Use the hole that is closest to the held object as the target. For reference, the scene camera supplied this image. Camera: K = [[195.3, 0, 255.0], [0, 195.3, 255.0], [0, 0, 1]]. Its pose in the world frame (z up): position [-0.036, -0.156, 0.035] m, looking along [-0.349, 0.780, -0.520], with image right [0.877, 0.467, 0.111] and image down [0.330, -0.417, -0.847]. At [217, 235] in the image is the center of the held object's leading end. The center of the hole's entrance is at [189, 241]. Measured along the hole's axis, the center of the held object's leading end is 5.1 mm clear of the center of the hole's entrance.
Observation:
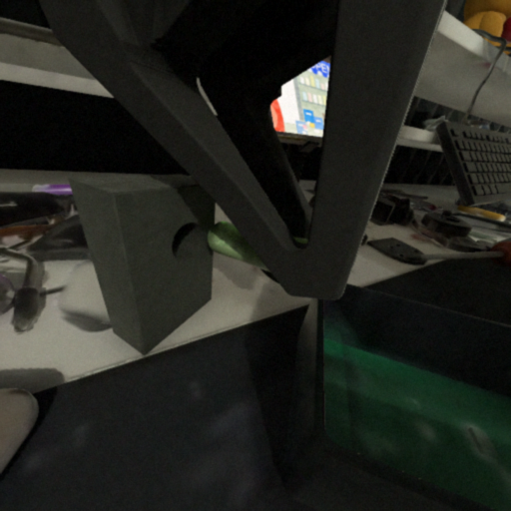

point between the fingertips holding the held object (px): [322, 281]
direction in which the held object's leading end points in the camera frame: [-0.75, -0.25, 0.61]
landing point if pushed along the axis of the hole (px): [208, 232]
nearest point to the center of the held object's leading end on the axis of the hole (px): [199, 245]
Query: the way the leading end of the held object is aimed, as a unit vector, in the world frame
[-0.95, 0.23, -0.19]
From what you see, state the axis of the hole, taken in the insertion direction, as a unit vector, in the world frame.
[-1.00, 0.00, 0.00]
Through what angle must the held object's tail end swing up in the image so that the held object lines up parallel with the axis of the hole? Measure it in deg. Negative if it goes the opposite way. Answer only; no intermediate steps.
-2
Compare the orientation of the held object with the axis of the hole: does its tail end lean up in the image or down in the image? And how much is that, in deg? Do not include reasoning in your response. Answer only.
up, 2°
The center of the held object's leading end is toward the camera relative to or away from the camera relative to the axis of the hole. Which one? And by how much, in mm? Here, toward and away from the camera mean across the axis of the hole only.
away, 9 mm
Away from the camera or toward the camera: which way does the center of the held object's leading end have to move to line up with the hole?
toward
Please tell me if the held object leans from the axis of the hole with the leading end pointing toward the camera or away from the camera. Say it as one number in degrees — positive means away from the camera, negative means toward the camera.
+17
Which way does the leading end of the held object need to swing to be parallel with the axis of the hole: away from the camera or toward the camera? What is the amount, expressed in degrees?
toward, 17°
